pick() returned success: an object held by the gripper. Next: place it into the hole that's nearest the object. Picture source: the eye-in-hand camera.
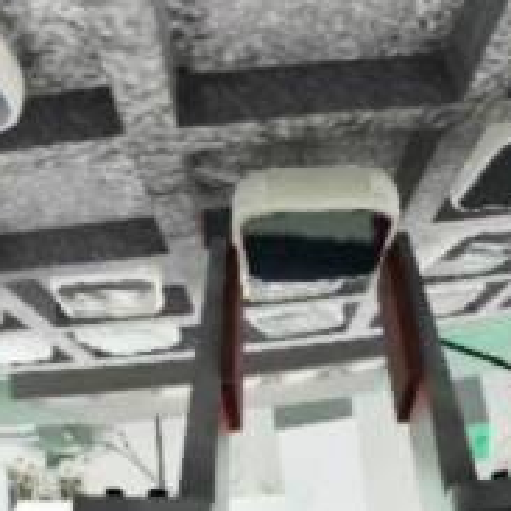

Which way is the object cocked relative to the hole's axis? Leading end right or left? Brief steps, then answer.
Leading end at (312, 206)
10 mm back along its center line: (314, 242)
If it were straight, that would be at (318, 242)
The difference has a component of 3.9 px left
At about 4.06 px/mm, that's 3.9 / 4.06 = 1.0 mm
Its rear end leans asin(1.0 / 10) = 6° that way, so its leading end points right
So: right
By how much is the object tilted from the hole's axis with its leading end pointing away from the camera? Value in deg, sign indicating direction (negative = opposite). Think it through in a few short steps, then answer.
Leading end at (312, 206)
10 mm back along its center line: (314, 242)
If it were straight, that would be at (318, 242)
The difference has a component of 0.7 px toward the camera
At about 1.41 px/mm, that's 0.7 / 1.41 = 0.5 mm
Its rear end leans asin(0.5 / 10) = 3° that way, so its leading end points away from the camera
So: 3
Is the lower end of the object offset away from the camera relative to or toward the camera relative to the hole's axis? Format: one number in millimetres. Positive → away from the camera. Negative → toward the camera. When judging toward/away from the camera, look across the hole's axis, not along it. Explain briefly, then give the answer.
Leading end at (312, 206), hole at (308, 196)
Gap along the axis ≈ 2.6 mm
Pushed straight in, it lands at (310, 197)
Its miss has a component of 0.7 px away from the camera
Scale that way ≈ 1.63 px/mm
Offset = 0.7 / 1.63 = 0.4 mm
So: 0.4
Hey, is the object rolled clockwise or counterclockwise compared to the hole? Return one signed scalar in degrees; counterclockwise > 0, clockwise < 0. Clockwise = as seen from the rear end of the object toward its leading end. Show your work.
Across its leading end, its midline runs from (245, 208) to (378, 204)
Matched to the hole, that would run from (245, 207) to (378, 205)
So it's rolled about 2° counterclockwise
So: 2
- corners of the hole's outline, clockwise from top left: (179, 152), (447, 126), (398, 227), (203, 250)
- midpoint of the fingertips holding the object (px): (310, 269)
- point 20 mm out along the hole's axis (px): (321, 271)
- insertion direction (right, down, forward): [-0.13, -0.91, 0.40]
